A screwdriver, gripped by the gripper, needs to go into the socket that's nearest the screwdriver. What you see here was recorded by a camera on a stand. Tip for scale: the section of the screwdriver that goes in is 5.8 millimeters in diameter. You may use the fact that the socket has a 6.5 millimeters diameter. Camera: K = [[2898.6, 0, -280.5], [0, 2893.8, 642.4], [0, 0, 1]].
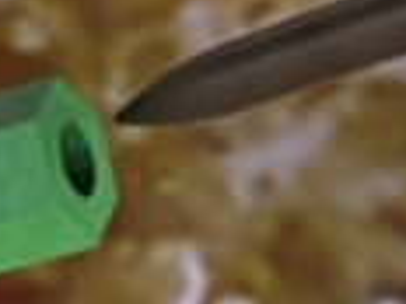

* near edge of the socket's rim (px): [62, 165]
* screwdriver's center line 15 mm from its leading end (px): [261, 67]
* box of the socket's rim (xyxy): [59, 122, 95, 198]
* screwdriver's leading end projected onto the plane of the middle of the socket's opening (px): [79, 130]

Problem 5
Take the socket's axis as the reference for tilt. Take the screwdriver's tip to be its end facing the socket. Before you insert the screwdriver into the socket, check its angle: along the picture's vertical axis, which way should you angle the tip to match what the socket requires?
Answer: Up

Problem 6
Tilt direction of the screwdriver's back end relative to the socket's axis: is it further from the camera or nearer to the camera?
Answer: nearer
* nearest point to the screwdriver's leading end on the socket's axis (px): [116, 149]
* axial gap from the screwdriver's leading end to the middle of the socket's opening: 4 mm
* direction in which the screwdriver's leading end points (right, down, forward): [-0.64, 0.13, 0.75]
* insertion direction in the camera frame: [-0.82, 0.16, 0.55]
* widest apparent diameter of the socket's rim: 78 px
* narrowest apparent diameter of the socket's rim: 32 px
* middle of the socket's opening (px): [77, 160]
